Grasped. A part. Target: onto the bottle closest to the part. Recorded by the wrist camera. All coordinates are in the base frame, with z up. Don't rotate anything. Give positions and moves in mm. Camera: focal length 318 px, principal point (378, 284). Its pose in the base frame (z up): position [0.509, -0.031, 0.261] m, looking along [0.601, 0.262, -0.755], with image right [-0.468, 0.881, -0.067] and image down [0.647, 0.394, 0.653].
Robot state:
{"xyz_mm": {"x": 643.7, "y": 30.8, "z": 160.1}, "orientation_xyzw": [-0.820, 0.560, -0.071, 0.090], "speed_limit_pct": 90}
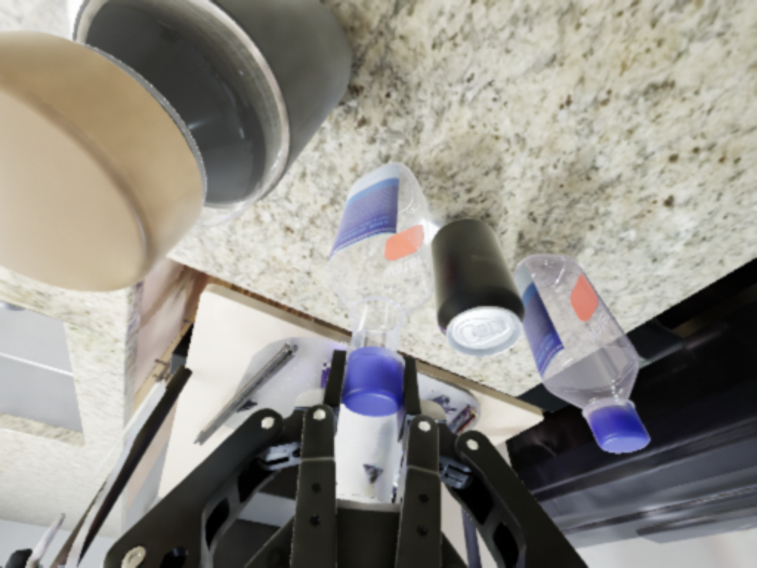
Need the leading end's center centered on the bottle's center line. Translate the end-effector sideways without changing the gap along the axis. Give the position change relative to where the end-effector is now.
{"x": -5.9, "y": -4.1, "z": 0.0}

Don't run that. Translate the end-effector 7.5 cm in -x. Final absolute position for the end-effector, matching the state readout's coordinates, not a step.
{"x": 568.7, "y": 30.8, "z": 160.1}
